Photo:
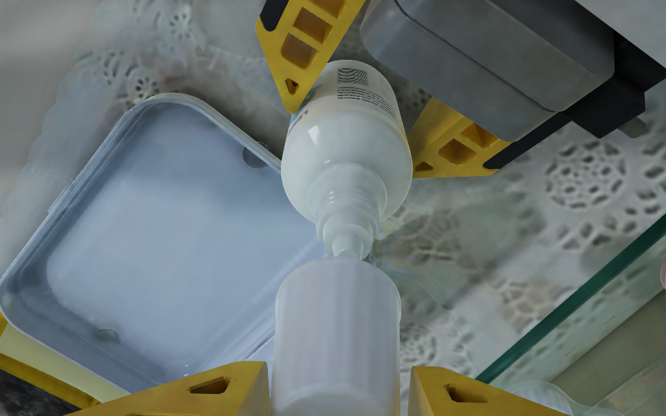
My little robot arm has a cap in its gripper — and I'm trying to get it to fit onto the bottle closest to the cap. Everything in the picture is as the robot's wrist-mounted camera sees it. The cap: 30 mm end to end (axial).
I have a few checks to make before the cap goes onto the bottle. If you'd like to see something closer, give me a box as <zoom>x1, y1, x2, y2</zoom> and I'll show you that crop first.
<zoom>210, 46, 580, 416</zoom>
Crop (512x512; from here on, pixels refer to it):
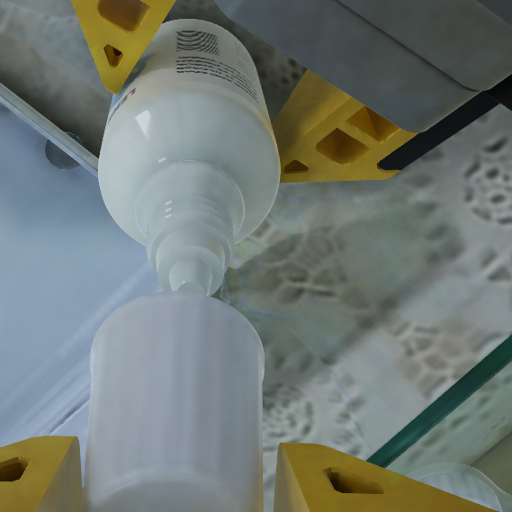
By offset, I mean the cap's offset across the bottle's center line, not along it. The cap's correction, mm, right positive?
2.0 mm
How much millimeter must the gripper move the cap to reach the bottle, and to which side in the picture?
2.0 mm to the right
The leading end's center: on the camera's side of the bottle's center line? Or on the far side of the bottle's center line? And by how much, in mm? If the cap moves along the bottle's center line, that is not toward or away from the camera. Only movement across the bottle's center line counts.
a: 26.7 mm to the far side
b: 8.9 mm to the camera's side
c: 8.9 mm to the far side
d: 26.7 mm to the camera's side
b
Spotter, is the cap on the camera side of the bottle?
Yes
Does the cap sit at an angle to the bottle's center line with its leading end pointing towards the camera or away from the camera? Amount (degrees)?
1 degree towards
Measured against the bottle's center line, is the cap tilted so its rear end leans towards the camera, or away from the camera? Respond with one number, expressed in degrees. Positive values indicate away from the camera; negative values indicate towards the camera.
1
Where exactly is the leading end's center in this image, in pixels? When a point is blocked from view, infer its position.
[177, 359]
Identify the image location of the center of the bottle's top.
[190, 293]
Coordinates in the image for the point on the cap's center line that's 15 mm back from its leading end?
[174, 436]
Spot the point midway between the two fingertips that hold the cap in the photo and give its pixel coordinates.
[174, 470]
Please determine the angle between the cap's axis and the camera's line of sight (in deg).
40
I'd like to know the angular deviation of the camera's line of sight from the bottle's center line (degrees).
34
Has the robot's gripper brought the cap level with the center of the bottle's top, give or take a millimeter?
No
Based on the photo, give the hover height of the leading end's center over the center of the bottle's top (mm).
30.6
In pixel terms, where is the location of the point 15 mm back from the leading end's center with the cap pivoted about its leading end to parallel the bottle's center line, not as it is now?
[175, 435]
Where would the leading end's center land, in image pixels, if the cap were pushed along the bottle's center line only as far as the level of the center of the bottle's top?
[180, 251]
